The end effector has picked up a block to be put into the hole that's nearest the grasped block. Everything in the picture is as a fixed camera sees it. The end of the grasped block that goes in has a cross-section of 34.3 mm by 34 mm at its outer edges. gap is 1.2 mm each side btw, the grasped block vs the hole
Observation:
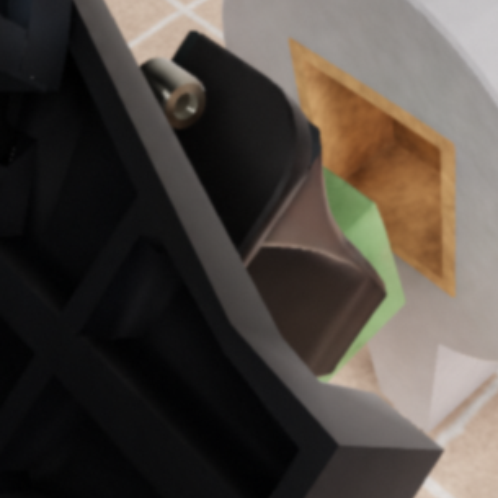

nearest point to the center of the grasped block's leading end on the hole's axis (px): (333, 203)
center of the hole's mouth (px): (374, 173)
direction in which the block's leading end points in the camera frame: [0.68, -0.69, 0.25]
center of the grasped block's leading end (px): (333, 210)
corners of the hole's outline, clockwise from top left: (300, 56), (440, 148), (444, 281), (325, 191)
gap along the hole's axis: 10.9 mm
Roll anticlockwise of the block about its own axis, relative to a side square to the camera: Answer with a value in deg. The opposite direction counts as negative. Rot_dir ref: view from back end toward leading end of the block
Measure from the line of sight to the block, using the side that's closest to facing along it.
35
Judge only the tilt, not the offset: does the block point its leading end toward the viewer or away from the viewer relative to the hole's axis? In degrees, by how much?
7° toward
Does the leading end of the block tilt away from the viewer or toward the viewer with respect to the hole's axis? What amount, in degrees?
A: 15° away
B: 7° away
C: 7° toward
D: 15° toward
C
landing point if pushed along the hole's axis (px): (374, 179)
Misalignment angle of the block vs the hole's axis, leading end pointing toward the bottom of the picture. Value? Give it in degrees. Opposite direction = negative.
-7
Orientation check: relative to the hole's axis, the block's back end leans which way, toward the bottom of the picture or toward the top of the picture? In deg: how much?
7° down
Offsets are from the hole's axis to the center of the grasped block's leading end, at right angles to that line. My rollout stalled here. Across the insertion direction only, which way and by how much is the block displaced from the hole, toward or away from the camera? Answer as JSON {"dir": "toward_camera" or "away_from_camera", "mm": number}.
{"dir": "away_from_camera", "mm": 2.0}
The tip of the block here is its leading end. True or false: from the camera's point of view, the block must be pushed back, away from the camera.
False
